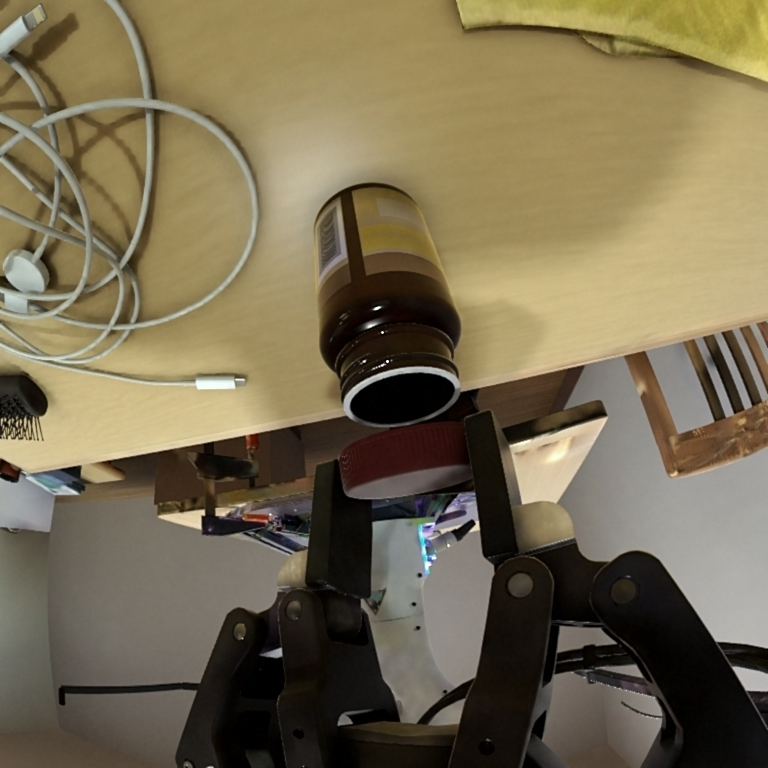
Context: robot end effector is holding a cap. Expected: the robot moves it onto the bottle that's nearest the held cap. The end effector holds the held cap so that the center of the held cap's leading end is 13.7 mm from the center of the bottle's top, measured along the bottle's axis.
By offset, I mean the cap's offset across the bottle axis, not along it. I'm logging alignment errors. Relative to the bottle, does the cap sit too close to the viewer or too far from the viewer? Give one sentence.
It sits too far from the viewer.
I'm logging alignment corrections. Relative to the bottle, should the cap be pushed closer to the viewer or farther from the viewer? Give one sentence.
It should be pushed closer to the viewer.
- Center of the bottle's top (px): (403,401)
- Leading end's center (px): (410,447)
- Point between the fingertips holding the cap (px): (413,452)
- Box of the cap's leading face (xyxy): [338, 421, 480, 467]
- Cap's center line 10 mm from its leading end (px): (416,481)
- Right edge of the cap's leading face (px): (480,433)
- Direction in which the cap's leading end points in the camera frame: [-0.16, -0.90, 0.42]
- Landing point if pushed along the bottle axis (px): (402,405)
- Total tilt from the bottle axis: 6 degrees
